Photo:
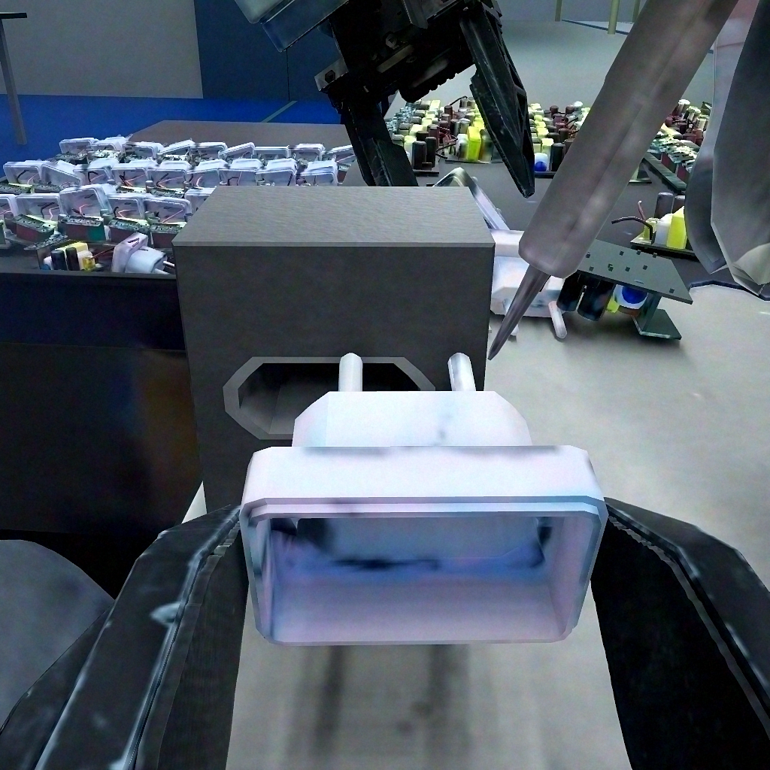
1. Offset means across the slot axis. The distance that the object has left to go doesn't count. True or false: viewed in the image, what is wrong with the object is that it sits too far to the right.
True

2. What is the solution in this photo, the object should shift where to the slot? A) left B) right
A

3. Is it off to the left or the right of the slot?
right

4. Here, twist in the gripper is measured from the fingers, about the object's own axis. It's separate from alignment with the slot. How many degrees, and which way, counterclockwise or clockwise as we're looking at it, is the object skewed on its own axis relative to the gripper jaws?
2 degrees counterclockwise

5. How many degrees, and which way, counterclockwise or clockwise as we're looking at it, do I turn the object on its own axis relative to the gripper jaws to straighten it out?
2 degrees clockwise

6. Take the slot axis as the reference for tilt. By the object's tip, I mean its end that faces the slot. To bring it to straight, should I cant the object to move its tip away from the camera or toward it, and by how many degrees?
Tip away from the camera, 10°

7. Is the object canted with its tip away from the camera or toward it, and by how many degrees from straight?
Tip toward the camera, 10°

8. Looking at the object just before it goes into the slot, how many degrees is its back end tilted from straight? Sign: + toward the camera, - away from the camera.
-10°

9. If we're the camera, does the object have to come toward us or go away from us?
away from us

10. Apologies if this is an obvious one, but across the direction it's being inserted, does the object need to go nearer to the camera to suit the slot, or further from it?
further

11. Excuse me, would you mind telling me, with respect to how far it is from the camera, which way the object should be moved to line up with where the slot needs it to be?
Farther from the camera
